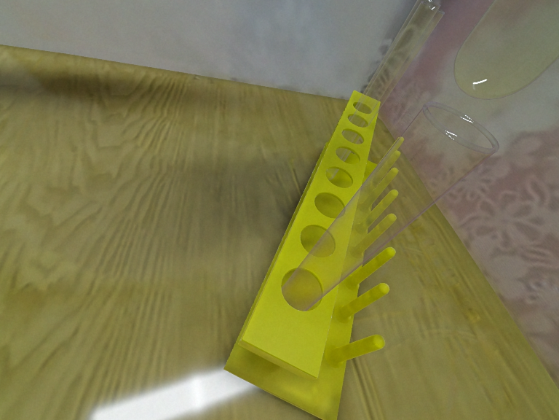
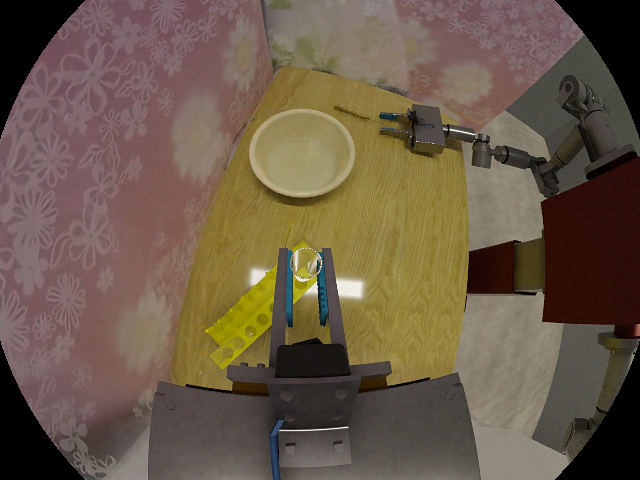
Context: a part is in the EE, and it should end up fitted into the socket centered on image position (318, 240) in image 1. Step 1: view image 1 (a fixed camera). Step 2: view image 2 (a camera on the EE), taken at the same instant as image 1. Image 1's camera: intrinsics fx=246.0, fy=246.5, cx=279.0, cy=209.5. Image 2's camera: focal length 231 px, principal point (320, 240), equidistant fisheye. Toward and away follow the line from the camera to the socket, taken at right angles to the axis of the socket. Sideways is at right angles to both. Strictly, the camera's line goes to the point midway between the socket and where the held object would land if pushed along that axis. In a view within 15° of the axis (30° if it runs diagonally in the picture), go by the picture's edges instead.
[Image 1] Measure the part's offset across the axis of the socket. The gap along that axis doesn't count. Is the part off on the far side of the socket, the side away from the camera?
No

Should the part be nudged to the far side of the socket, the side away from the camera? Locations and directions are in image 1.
Yes

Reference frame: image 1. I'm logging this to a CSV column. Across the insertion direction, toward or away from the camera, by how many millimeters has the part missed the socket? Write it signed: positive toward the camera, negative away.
5.9

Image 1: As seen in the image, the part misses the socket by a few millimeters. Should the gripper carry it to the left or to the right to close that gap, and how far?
To the left, 9.7 mm

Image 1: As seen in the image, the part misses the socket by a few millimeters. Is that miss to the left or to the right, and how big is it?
To the right, 9.7 mm

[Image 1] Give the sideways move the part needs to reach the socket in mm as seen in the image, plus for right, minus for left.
-9.7 mm
